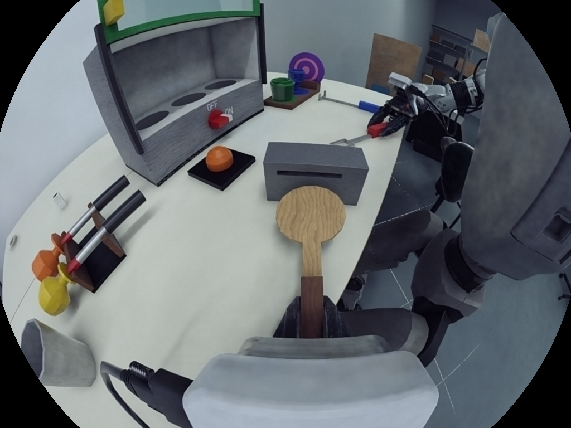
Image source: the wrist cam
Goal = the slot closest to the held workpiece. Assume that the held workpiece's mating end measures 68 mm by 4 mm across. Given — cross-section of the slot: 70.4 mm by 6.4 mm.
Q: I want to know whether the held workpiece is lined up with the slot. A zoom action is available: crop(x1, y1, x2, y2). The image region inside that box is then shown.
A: crop(140, 120, 400, 380)
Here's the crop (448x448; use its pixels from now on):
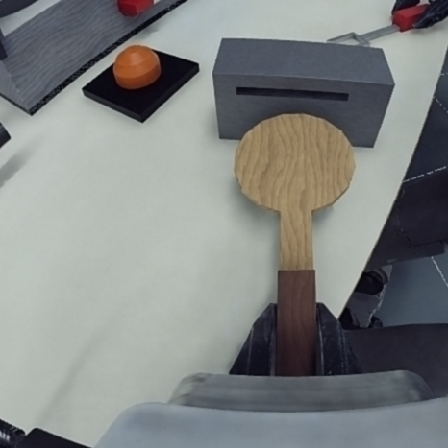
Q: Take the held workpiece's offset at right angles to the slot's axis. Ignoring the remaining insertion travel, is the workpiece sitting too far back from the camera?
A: Yes.
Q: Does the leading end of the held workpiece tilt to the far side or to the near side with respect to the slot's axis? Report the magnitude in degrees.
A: Near side, 3.9 degrees
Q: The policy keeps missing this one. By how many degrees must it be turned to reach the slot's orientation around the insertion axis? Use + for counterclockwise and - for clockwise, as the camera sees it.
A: -5.7°
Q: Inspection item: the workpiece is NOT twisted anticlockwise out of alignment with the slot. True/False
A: False
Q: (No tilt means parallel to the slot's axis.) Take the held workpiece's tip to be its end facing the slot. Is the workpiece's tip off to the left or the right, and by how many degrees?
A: The left, 1.6°
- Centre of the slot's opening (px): (292, 93)
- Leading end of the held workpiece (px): (292, 115)
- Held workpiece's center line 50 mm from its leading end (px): (295, 184)
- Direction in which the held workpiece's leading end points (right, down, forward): [0.05, -0.82, 0.58]
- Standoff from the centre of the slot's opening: 7.8 mm
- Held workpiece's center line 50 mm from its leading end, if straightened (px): (292, 180)
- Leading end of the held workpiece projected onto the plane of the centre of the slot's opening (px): (292, 107)
